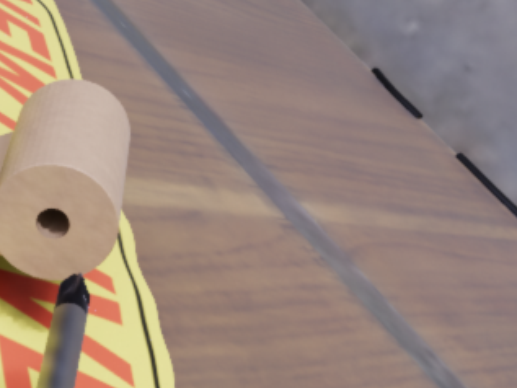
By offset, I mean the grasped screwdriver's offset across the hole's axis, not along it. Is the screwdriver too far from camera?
No
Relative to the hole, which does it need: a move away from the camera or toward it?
away
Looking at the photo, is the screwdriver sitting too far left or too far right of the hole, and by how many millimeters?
Too far right, 6.7 mm
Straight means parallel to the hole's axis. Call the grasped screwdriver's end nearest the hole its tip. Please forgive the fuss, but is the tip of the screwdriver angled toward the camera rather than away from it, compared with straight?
Yes
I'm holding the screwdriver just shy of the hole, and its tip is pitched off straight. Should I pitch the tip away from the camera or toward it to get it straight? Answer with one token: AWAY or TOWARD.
AWAY
